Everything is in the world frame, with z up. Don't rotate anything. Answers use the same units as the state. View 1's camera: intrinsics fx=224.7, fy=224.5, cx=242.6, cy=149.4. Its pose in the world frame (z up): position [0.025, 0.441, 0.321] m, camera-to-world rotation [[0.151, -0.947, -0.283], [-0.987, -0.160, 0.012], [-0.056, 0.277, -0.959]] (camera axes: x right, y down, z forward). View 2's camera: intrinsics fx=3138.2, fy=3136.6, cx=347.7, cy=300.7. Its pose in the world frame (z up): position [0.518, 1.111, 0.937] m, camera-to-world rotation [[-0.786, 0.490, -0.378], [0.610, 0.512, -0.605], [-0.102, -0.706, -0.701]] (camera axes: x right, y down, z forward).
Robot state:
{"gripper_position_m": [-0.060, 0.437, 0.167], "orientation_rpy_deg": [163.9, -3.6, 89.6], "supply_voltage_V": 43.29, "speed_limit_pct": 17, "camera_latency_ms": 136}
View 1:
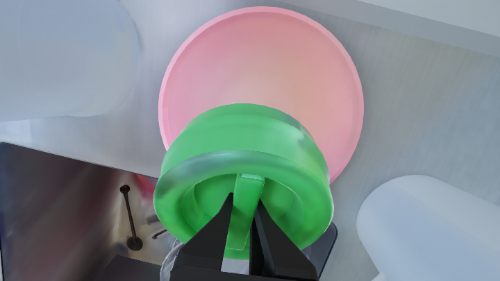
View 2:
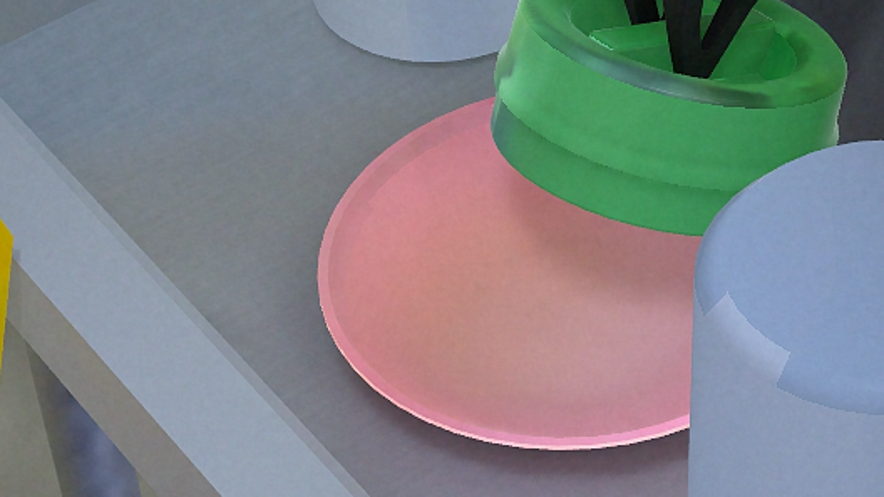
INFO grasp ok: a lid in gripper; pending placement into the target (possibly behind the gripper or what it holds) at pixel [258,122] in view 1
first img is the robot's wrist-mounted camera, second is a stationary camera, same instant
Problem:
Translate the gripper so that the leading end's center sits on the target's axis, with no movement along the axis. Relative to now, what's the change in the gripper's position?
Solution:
[0.036, -0.005, 0.000]

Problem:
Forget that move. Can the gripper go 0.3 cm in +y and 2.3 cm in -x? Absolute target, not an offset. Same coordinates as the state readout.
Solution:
[-0.083, 0.440, 0.167]
